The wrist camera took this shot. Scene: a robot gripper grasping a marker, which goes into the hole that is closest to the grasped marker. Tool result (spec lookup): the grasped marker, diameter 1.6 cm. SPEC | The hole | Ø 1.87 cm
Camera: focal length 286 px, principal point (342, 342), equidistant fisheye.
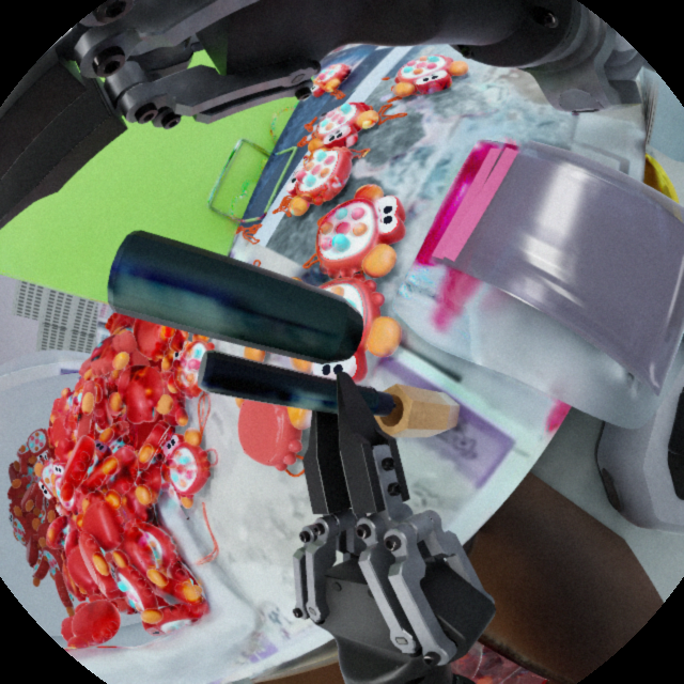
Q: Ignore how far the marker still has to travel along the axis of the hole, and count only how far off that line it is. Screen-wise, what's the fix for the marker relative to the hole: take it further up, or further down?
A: Take it further down on the screen.
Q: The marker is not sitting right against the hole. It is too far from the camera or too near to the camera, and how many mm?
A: Too near to the camera, by 4.6 mm.
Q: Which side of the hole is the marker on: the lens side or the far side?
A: the lens side
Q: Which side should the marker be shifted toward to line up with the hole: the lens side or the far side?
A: the far side
